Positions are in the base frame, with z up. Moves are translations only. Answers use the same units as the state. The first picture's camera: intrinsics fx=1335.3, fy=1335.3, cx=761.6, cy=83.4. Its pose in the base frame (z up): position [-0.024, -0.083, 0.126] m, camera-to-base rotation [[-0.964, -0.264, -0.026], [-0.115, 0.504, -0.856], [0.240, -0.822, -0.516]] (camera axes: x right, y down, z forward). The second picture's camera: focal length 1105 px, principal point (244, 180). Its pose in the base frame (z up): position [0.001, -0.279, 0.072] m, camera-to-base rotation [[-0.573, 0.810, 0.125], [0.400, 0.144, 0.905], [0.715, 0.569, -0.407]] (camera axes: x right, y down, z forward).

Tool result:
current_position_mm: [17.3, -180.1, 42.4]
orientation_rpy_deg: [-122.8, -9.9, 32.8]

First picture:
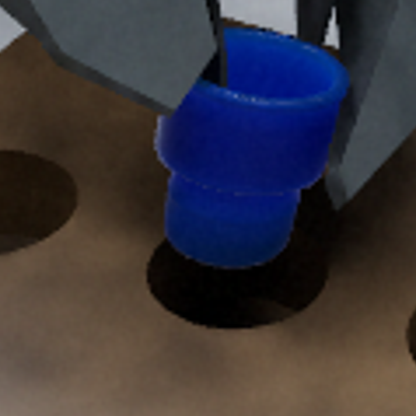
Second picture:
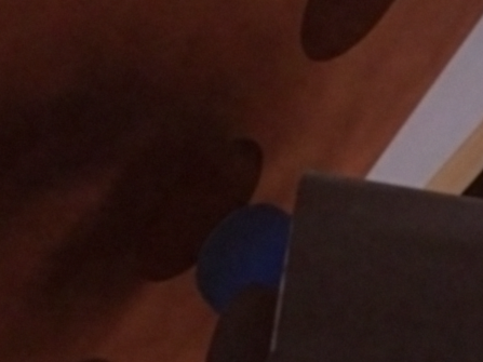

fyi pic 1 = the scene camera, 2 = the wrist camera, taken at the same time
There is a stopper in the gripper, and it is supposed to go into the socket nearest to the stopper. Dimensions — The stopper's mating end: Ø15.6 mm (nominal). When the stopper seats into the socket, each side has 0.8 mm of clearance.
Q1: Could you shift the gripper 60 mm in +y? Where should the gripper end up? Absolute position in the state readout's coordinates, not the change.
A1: [17.3, -120.1, 42.4]
